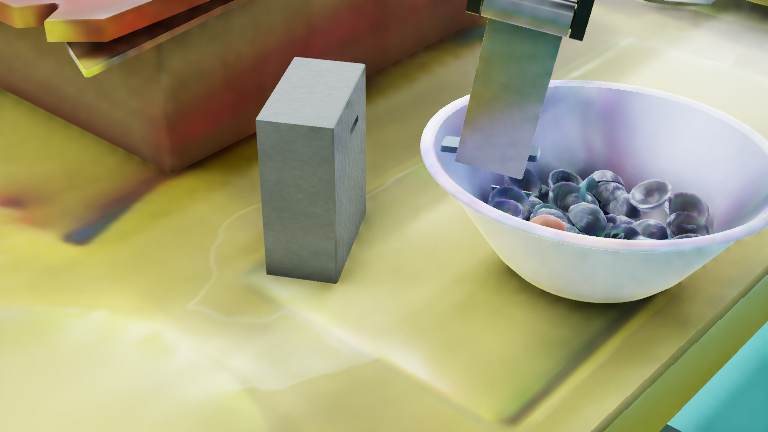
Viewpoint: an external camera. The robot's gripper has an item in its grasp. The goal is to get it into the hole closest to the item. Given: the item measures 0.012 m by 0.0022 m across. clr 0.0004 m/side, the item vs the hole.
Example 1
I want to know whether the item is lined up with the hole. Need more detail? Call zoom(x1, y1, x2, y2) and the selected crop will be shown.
zoom(250, 0, 570, 320)
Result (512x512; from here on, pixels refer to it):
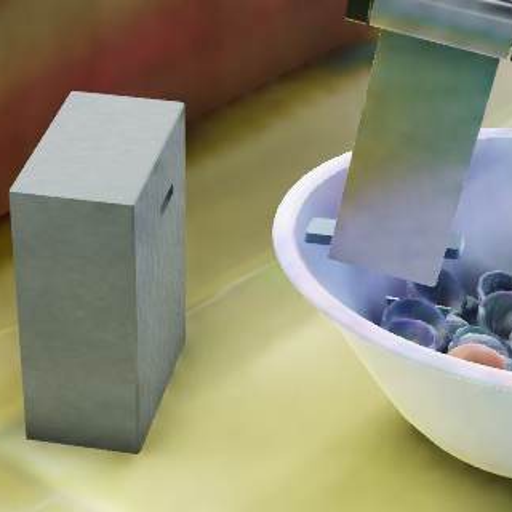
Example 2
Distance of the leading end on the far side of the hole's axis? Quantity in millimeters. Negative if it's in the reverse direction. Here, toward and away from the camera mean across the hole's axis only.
1.5
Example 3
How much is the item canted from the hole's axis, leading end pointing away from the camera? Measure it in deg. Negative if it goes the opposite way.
1.7
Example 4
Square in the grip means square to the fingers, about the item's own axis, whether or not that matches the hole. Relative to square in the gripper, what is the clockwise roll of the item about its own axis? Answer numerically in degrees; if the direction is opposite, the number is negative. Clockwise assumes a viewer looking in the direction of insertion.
10.0
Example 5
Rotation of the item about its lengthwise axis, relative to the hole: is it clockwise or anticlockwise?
Clockwise
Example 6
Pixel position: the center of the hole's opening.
[166, 200]
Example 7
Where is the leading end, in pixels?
[307, 229]
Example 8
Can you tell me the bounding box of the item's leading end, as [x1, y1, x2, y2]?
[301, 218, 312, 242]
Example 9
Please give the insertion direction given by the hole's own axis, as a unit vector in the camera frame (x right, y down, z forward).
[-0.98, -0.12, 0.17]
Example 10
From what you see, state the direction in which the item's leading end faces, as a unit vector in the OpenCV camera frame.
[-0.97, -0.12, 0.20]
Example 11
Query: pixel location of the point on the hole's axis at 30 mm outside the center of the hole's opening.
[299, 215]
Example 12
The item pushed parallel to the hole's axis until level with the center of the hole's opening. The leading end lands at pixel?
[166, 213]
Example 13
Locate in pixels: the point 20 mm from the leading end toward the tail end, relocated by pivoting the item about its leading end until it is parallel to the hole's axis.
[397, 239]
